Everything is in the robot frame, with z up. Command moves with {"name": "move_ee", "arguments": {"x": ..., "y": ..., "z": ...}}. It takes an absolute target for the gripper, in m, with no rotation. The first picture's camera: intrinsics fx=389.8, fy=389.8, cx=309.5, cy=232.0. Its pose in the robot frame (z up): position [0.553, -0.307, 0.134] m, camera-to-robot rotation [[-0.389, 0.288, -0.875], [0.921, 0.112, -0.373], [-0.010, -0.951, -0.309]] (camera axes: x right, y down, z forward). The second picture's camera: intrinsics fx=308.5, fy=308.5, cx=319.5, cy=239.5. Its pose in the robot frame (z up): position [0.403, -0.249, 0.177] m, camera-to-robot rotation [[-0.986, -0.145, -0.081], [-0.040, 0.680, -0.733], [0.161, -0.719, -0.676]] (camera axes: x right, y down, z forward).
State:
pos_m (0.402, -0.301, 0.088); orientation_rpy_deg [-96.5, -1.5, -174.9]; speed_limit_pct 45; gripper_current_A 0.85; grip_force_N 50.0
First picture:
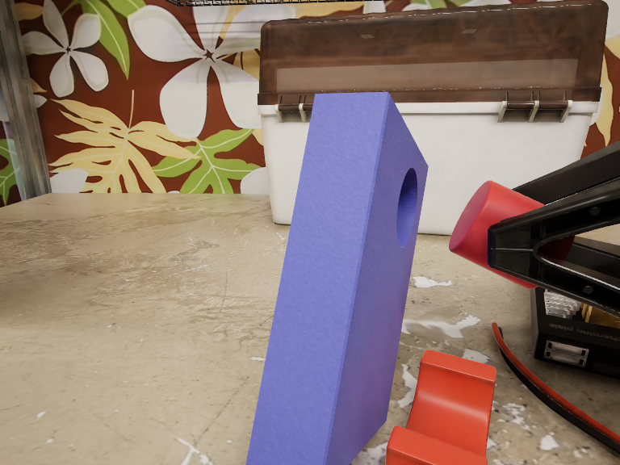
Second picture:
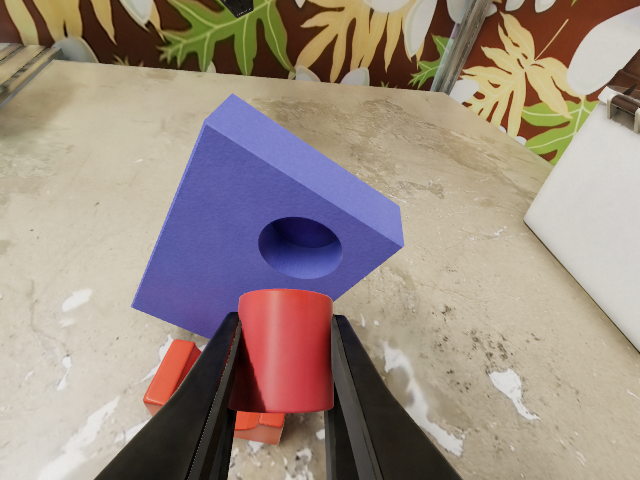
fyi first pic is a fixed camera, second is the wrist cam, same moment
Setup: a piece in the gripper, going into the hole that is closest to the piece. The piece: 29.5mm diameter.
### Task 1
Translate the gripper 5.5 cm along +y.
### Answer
{"name": "move_ee", "arguments": {"x": 0.402, "y": -0.246, "z": 0.088}}
